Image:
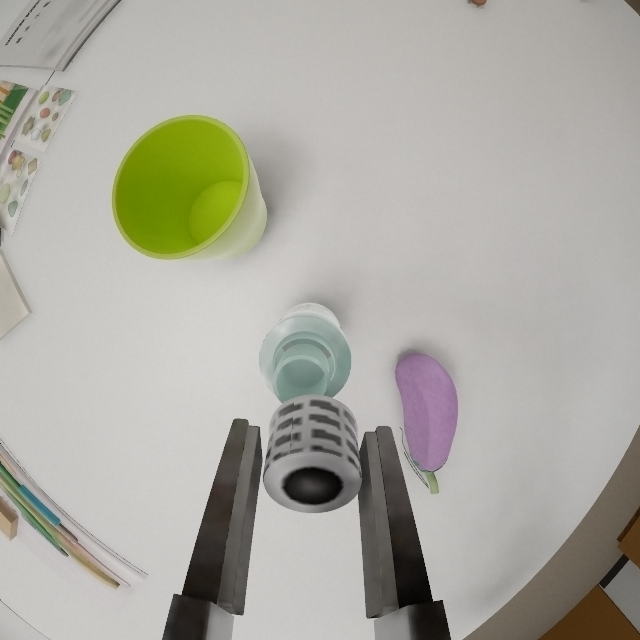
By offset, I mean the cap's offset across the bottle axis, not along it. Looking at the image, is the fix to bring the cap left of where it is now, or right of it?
The fix is to bring it left.
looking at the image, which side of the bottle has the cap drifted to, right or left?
right
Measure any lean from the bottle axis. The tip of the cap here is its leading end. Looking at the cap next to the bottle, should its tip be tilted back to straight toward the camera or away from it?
Its tip should be tilted back away from the camera.
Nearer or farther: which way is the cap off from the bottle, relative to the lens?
Farther
